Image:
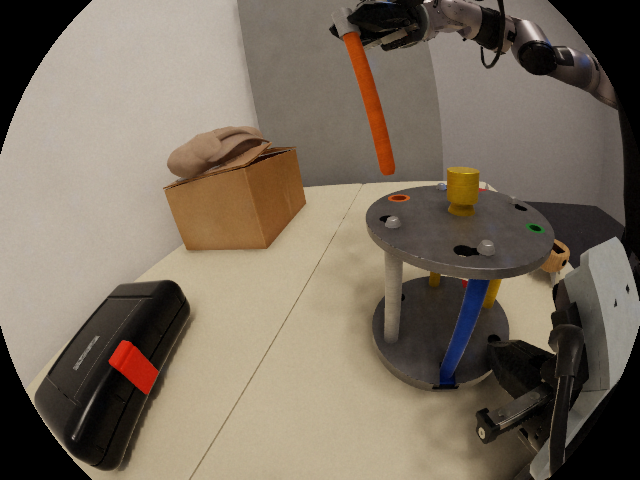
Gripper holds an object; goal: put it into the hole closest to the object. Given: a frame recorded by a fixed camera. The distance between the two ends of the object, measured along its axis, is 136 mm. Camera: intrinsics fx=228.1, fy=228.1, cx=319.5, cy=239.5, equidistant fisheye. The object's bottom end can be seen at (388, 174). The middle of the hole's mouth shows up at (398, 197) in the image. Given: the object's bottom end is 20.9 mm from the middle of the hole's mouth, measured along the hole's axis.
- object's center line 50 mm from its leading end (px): (373, 108)
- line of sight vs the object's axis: 80°
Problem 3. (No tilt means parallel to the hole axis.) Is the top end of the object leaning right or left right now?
Left
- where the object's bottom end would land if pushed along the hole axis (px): (390, 200)
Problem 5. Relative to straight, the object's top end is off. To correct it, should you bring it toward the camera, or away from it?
toward
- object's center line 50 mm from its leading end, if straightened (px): (380, 107)
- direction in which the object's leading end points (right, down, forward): [0.26, 0.89, 0.38]
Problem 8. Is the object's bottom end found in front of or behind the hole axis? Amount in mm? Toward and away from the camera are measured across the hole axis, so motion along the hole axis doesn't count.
Hard to tell from this view: probably between 14 mm in front and 3 mm in front. A closer look or another angle would help.
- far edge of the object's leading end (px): (388, 173)
